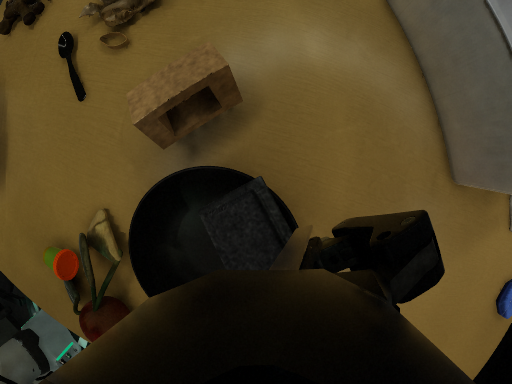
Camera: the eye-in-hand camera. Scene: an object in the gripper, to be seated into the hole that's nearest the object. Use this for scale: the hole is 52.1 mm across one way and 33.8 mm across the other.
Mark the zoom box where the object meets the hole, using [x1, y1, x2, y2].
[80, 90, 370, 380]
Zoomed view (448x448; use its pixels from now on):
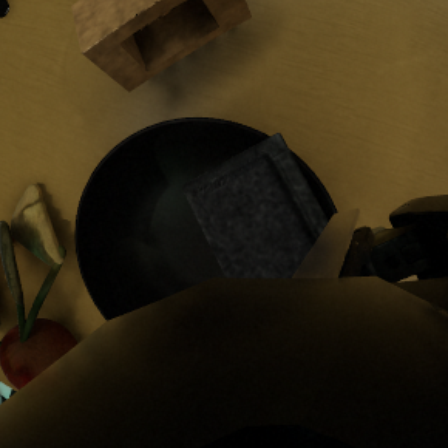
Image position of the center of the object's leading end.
[235, 163]
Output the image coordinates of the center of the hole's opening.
[171, 34]
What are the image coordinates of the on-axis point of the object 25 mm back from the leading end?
[260, 210]
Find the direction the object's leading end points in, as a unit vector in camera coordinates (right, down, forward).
[-0.46, -0.86, 0.21]
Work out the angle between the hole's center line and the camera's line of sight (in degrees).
46.2
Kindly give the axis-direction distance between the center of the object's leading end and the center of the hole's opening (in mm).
86
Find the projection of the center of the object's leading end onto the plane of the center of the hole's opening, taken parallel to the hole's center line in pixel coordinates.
[173, 40]
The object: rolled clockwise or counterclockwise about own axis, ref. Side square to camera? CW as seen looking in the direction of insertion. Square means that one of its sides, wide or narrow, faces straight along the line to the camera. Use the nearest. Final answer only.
counterclockwise
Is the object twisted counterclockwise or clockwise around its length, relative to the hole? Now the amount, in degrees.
1.1° clockwise
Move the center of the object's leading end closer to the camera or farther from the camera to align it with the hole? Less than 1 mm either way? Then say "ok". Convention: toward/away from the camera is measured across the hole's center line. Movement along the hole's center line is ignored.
closer
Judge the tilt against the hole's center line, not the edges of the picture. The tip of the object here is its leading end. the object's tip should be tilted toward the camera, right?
no
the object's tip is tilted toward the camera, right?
yes
